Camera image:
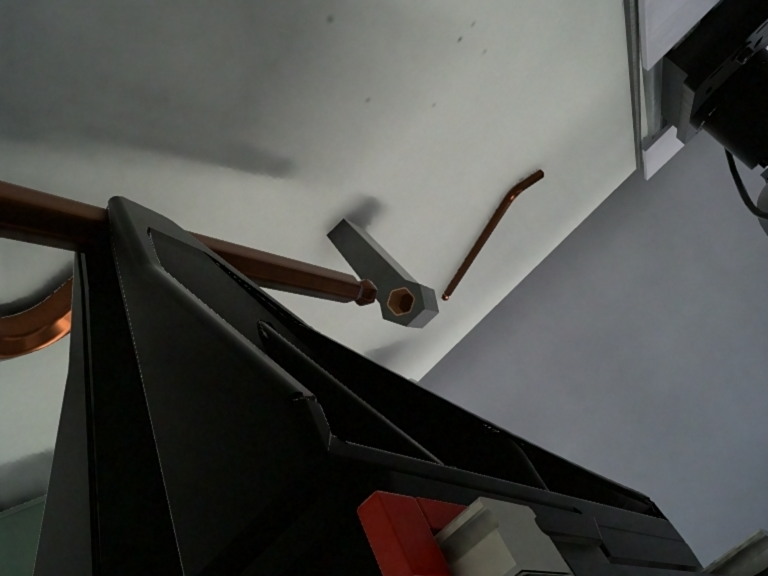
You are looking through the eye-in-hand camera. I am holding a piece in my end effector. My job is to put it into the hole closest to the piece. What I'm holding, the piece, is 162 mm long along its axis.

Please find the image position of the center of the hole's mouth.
(400, 301)
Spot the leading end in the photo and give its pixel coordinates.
(370, 294)
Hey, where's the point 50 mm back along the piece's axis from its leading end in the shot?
(268, 269)
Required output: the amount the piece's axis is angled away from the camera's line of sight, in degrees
31.1 degrees
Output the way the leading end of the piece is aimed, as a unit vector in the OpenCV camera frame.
[0.48, 0.13, 0.87]
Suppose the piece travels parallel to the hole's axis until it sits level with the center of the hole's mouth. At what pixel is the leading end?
(408, 304)
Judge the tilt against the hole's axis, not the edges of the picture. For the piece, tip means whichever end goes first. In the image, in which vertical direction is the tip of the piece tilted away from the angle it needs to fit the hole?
Down
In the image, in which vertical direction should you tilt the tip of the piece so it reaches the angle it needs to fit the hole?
Up
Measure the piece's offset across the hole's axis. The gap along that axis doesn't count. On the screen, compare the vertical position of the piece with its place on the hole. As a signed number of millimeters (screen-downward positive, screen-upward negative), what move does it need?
-1.1 mm
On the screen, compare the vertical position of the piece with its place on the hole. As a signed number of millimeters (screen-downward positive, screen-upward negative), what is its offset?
+1.1 mm
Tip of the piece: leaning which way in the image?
Right
